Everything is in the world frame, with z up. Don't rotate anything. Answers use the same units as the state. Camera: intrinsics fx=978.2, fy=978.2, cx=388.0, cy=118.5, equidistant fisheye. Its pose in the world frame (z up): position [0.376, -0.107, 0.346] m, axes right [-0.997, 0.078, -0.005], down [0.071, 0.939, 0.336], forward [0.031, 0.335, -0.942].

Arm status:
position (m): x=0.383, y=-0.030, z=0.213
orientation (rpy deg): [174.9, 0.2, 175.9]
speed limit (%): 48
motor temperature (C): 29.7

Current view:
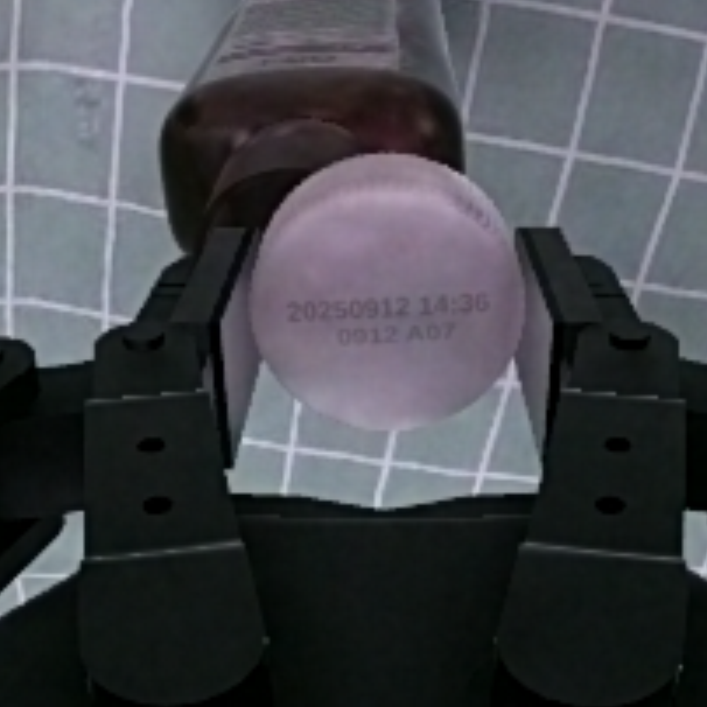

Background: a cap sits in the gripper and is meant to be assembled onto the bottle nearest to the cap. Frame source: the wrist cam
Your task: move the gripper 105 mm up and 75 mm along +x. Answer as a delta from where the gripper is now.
x=0.075, y=0.000, z=0.105
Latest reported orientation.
[174.9, 0.2, 175.9]
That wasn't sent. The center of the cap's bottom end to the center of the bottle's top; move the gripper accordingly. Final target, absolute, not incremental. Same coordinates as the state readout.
x=0.399, y=-0.030, z=0.206
